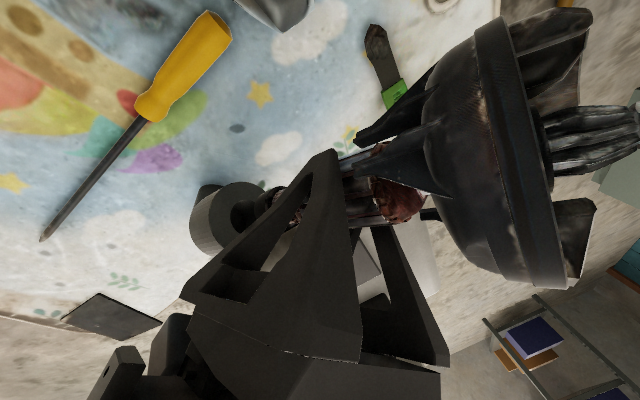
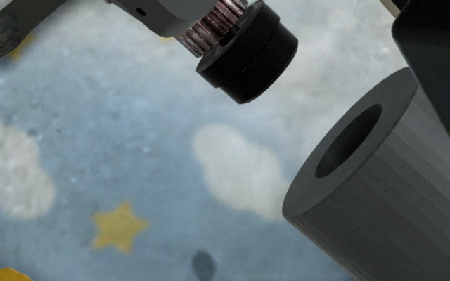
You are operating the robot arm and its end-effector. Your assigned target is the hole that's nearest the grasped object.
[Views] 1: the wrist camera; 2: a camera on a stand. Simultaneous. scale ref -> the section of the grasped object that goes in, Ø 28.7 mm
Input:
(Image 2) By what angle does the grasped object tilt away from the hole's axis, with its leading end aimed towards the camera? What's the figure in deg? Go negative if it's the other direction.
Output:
-4
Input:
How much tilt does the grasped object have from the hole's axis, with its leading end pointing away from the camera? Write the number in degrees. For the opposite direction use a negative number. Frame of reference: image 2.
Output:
4
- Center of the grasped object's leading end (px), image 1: (269, 210)
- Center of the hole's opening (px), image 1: (248, 217)
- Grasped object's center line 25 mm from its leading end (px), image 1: (291, 205)
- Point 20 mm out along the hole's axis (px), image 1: (261, 213)
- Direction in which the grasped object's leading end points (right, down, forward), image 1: [-0.70, 0.16, 0.69]
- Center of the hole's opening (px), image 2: (348, 140)
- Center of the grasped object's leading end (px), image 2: (270, 73)
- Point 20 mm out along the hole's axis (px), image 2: (299, 98)
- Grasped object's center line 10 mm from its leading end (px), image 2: (246, 51)
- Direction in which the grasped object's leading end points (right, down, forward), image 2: [0.73, 0.65, 0.22]
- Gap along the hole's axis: 31.6 mm
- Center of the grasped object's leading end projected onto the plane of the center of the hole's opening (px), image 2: (347, 141)
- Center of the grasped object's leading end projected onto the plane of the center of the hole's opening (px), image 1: (247, 217)
